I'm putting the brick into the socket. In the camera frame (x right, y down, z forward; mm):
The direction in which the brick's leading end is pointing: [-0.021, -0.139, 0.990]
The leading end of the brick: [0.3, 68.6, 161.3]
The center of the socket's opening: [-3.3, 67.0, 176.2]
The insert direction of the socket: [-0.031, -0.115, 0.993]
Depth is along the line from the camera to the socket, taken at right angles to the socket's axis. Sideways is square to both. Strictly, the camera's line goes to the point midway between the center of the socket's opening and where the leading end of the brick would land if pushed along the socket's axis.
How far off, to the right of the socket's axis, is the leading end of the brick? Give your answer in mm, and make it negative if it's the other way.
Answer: 3
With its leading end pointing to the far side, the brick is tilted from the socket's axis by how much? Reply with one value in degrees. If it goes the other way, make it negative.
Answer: -1
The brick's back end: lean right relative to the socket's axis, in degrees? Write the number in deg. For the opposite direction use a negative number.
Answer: -1
